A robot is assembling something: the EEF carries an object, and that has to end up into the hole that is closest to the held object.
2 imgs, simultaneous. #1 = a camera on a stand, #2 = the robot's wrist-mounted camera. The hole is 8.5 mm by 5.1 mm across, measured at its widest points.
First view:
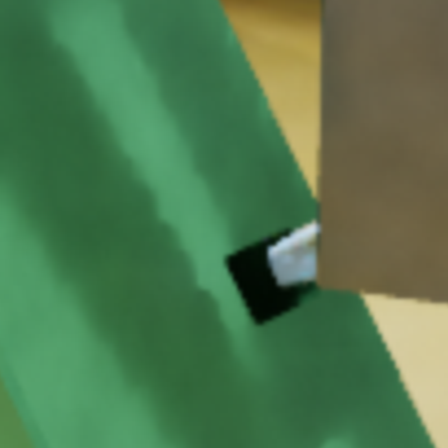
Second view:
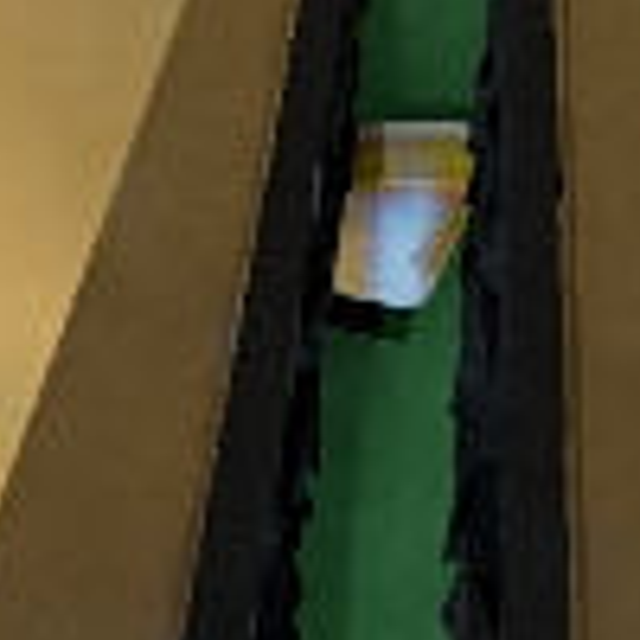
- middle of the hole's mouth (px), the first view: (273, 276)
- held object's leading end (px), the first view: (281, 261)
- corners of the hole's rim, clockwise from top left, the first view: (222, 258), (290, 225), (323, 293), (255, 327)
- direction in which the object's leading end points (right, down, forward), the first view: [-0.81, 0.31, 0.49]
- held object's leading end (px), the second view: (379, 284)
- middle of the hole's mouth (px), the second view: (345, 280)
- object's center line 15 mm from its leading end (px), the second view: (421, 148)
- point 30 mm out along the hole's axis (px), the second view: (492, 66)
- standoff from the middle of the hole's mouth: 2 mm
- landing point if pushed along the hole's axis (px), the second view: (369, 297)
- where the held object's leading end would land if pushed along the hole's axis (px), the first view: (256, 273)
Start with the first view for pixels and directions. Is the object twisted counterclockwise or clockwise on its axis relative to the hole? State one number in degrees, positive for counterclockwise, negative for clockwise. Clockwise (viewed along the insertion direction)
3
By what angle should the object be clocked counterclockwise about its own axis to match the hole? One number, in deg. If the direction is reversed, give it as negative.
-3
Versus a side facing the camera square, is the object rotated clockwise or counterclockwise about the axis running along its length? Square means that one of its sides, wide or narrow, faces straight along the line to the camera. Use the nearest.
counterclockwise
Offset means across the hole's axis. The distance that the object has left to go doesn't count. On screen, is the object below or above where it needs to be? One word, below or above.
above
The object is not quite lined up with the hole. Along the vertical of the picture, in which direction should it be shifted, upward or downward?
Downward
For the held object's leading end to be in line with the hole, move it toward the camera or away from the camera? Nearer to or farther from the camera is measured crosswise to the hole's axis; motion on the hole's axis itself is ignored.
away
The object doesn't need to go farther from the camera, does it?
Yes, it does.
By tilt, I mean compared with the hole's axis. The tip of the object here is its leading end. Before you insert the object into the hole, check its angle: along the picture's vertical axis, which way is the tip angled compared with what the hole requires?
Up
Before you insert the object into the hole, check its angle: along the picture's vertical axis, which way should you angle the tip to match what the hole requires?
Down
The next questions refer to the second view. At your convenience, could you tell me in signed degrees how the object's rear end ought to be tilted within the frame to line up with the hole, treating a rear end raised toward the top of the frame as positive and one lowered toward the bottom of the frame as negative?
-7°
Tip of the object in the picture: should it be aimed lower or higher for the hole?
higher
